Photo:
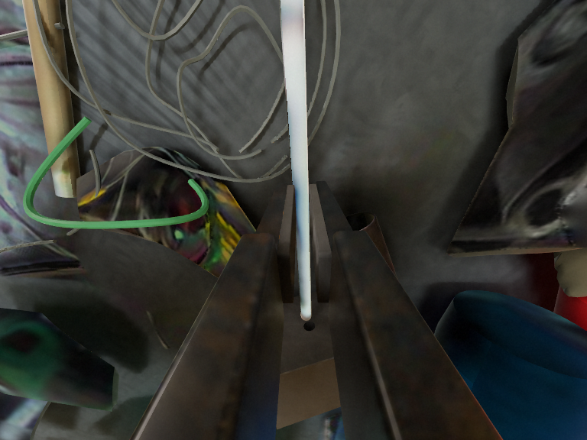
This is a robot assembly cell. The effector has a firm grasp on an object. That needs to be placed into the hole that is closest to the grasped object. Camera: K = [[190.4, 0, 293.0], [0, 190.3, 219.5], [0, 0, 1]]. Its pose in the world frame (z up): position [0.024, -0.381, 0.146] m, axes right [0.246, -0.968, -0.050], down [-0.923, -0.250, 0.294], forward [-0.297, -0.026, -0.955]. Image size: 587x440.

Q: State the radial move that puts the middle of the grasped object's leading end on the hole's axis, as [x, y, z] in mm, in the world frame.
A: [0.6, -1.5, 2.8]
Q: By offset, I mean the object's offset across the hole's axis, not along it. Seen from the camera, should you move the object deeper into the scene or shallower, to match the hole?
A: Shallower
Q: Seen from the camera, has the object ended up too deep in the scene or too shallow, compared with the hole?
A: Too deep
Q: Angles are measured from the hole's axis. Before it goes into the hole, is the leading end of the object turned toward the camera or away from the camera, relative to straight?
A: away
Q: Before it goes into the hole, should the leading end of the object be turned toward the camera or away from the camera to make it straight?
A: toward
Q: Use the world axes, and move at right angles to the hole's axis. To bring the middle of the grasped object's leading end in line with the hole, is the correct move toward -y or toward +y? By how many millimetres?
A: 1.5 mm -y
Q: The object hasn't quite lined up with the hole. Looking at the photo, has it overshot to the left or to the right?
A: It has overshot to the left.
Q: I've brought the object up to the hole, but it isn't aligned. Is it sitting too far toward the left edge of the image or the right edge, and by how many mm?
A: The left edge, 1.3 mm
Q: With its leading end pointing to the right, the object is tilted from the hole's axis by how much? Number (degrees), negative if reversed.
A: -4
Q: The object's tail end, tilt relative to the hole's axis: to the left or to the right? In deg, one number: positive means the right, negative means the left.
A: 4
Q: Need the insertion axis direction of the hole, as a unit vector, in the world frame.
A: [-0.93, -0.38, 0.00]
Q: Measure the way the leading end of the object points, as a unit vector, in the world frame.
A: [-0.93, -0.29, -0.22]
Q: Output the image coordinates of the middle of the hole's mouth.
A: [309, 326]
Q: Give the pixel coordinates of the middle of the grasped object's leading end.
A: [306, 316]
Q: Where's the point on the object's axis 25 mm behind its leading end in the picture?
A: [305, 293]
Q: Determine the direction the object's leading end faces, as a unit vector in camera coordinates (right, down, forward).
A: [0.06, 0.86, 0.50]
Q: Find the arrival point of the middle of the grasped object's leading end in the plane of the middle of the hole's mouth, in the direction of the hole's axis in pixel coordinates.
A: [307, 323]
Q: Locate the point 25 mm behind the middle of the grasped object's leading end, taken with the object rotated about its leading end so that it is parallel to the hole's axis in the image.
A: [302, 288]
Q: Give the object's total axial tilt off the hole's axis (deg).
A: 14
